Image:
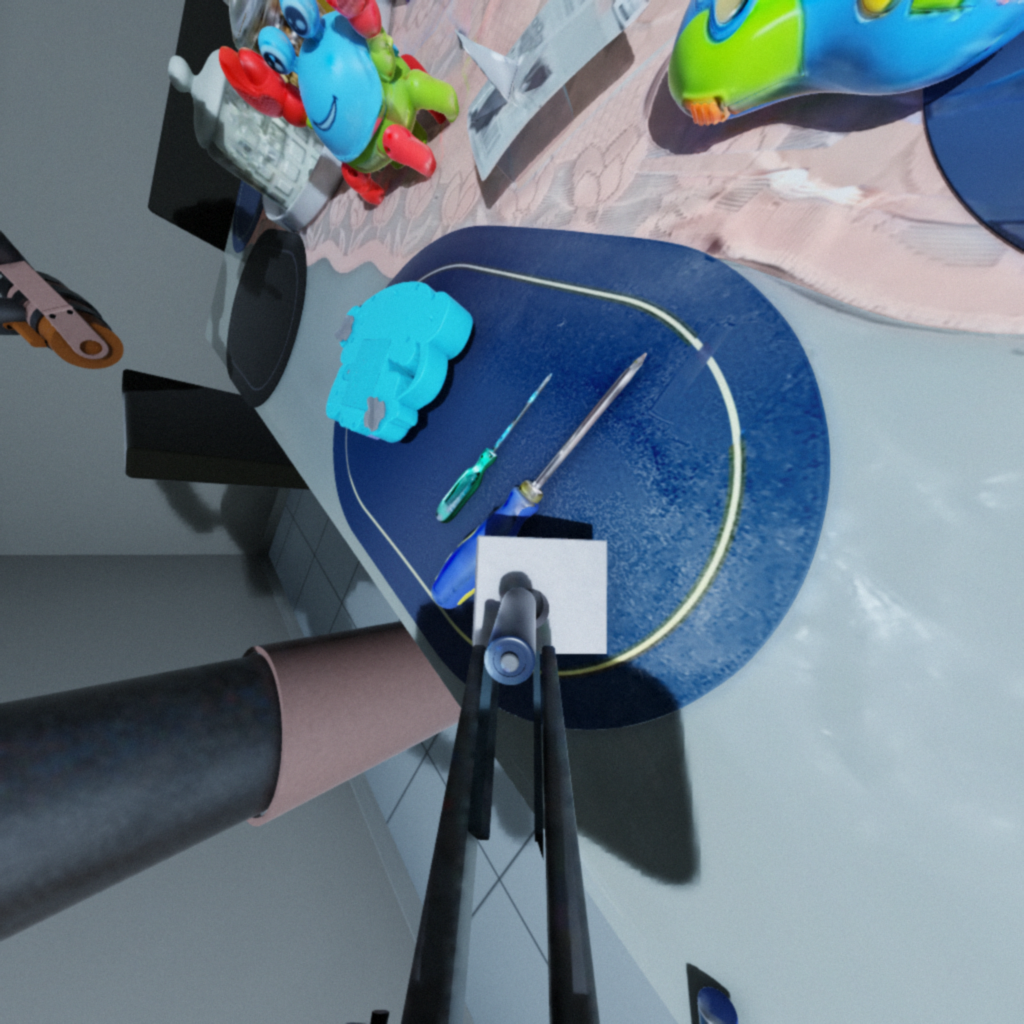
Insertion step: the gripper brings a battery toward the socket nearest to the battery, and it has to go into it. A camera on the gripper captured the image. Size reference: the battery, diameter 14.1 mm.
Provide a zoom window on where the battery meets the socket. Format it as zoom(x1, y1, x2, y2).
zoom(450, 530, 580, 660)
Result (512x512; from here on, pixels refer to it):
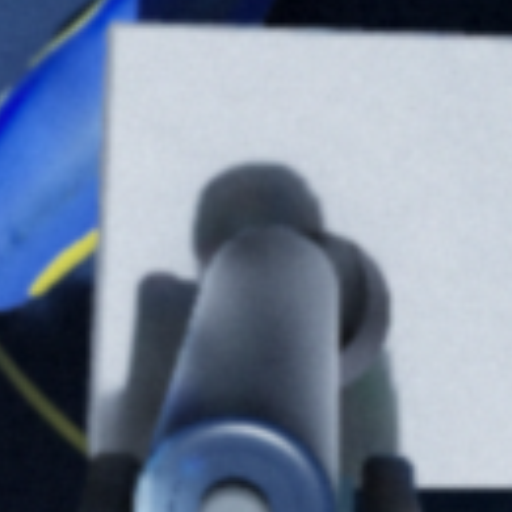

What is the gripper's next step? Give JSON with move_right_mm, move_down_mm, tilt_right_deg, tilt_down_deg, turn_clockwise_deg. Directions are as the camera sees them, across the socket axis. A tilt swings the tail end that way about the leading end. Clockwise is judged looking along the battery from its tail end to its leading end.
{"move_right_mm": 5.6, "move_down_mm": 3.3, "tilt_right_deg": 11, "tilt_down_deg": -9, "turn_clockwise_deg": 0}
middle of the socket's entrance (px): [313, 311]
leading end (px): [271, 291]
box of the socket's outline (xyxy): [235, 231, 391, 392]
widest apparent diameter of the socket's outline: 162 px
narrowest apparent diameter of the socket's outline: 154 px
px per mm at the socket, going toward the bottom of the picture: 9.3
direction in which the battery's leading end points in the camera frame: [0.07, -0.05, 1.00]

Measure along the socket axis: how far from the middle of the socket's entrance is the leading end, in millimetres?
Hard to tell when looking along the axis: about 1 to 17 mm. A side view would settle it.
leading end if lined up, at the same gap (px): [324, 322]
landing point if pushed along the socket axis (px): [263, 281]
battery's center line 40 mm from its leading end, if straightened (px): [347, 373]
